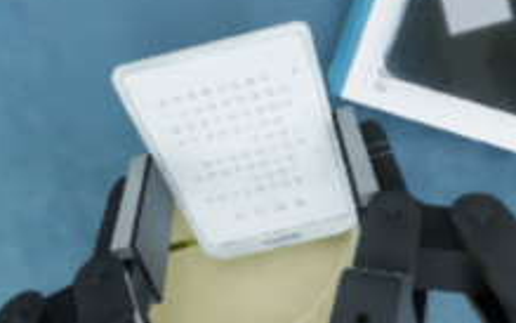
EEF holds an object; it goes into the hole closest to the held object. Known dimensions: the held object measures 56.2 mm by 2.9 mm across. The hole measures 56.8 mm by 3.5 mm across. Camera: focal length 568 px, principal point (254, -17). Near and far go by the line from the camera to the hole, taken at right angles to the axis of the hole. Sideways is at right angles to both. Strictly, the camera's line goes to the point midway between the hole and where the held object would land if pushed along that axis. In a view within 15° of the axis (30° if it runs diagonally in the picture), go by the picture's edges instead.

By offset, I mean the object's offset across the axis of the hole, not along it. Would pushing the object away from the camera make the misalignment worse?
No
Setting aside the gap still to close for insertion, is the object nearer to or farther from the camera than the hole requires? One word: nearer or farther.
nearer
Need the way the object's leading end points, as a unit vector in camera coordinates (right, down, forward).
[0.25, 0.81, 0.54]
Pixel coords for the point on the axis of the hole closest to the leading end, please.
(234, 227)
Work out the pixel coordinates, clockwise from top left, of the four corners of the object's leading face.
(222, 253), (345, 225), (347, 232), (222, 261)
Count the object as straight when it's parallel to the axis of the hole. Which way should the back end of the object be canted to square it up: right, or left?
It should be canted left.
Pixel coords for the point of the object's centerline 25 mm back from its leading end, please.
(267, 201)
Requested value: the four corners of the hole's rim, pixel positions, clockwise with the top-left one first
(168, 244), (307, 208), (308, 216), (167, 252)
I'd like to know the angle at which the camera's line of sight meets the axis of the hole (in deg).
39
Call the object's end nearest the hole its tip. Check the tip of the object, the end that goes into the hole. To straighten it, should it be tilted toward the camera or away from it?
Toward the camera
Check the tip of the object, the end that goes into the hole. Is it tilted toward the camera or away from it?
Away from it
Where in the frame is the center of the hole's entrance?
(236, 230)
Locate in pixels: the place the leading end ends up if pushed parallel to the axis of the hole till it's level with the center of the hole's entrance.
(285, 246)
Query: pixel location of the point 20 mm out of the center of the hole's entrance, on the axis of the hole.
(218, 198)
